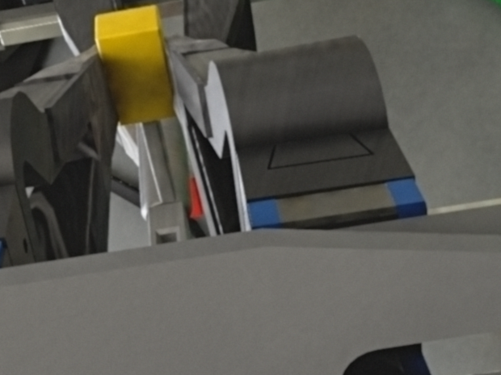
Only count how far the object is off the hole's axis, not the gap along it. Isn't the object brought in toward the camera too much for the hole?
Yes
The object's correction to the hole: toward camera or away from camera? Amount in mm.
Away from camera, 2.2 mm.
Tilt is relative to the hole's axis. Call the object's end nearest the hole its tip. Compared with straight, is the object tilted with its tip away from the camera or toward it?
It's tilted with its tip toward the camera.
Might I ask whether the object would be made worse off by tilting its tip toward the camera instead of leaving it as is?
Yes
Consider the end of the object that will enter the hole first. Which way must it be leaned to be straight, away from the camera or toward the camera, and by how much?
Away from the camera, 3°
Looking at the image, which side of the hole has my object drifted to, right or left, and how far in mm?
Right, 2.8 mm
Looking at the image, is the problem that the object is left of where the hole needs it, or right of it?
It's right of it.
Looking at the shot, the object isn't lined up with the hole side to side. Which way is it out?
Right
